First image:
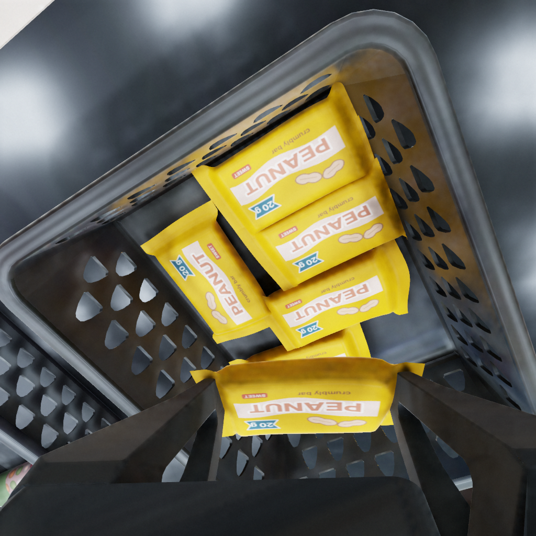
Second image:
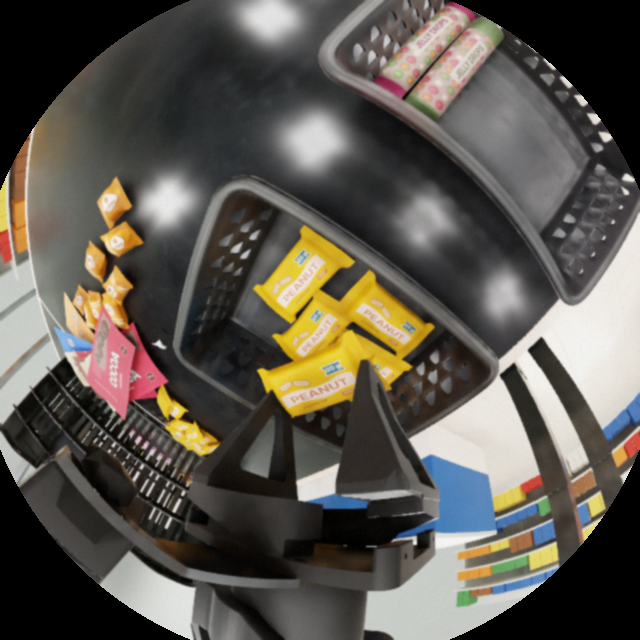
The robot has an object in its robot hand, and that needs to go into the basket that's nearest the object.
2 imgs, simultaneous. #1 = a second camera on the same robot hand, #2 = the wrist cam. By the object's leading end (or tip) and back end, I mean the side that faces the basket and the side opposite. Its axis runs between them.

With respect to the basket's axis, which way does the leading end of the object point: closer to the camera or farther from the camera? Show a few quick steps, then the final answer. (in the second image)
If it were straight, the object would be seen about 46° from end-on
It's seen about 40° from end-on
Its back end leans 46 - 40 = 6° closer to the camera, so its leading end points farther from the camera
So: Farther

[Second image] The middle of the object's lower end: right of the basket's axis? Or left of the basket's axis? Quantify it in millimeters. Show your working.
Leading end at (319, 376), basket at (317, 372)
Gap along the axis ≈ 3.2 mm
Pushed straight in, it lands at (320, 372)
Its miss has a component of 3.1 px right
Scale that way ≈ 1.62 px/mm
Offset = 3.1 / 1.62 = 1.9 mm
So: 1.9 mm right

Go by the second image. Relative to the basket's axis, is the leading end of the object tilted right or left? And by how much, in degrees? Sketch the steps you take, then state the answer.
Leading end at (319, 376)
10 mm back along its center line: (315, 386)
If it were straight, that would be at (316, 388)
The difference has a component of 1.4 px left
At about 1.74 px/mm, that's 1.4 / 1.74 = 0.8 mm
Its back end leans asin(0.8 / 10) = 5° that way, so its leading end points right
So: 5 degrees right
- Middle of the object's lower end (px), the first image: (304, 383)
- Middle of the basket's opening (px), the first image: (308, 379)
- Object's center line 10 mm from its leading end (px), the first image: (305, 407)
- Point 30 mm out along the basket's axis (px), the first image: (314, 449)
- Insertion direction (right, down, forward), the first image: [0.04, -0.50, 0.87]
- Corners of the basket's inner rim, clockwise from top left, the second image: (230, 181), (496, 373), (361, 457), (177, 357)
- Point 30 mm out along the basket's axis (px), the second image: (306, 410)
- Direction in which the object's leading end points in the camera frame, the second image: [0.23, -0.40, 0.89]
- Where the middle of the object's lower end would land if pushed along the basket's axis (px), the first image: (304, 377)

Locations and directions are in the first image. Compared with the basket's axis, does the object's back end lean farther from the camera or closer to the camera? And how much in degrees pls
8 degrees farther

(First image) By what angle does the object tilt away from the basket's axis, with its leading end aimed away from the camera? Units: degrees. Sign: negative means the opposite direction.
-8
